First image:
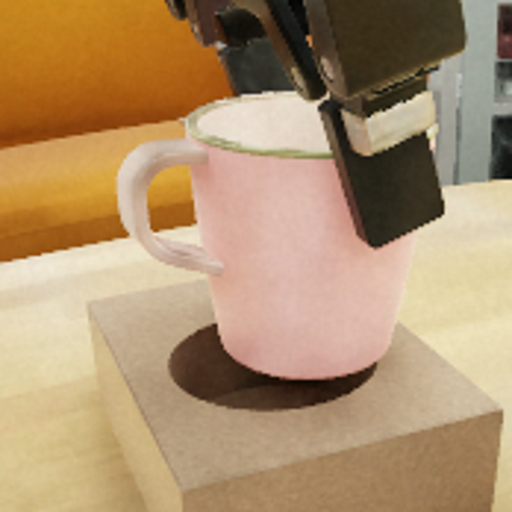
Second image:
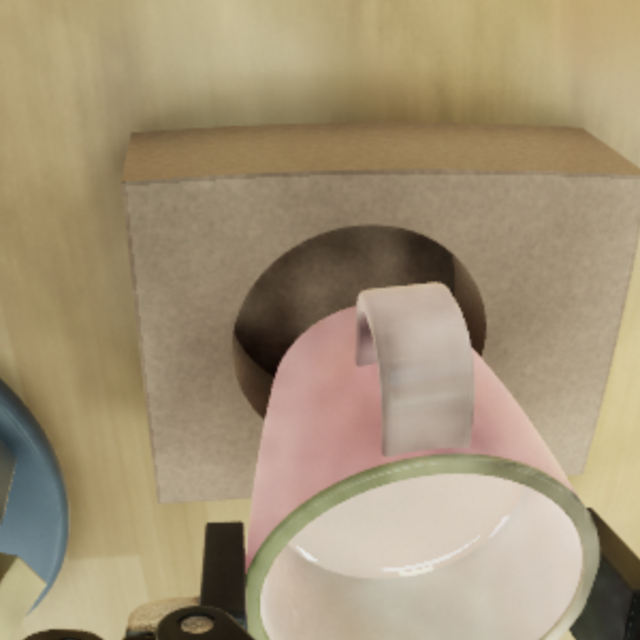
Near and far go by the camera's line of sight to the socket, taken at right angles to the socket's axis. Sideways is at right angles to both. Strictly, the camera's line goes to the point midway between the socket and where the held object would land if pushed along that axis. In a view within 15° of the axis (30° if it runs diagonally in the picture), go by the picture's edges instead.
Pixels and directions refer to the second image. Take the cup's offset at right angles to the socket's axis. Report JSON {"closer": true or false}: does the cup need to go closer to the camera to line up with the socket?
{"closer": true}
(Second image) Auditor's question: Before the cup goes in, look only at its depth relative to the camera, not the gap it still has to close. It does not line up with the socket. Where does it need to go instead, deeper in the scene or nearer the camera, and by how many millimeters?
Nearer the camera, 12 mm
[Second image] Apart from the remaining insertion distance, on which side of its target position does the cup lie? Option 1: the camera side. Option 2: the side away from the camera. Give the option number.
2
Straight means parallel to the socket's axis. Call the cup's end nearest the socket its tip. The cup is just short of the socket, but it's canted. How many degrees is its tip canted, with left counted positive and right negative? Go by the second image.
-2.9°
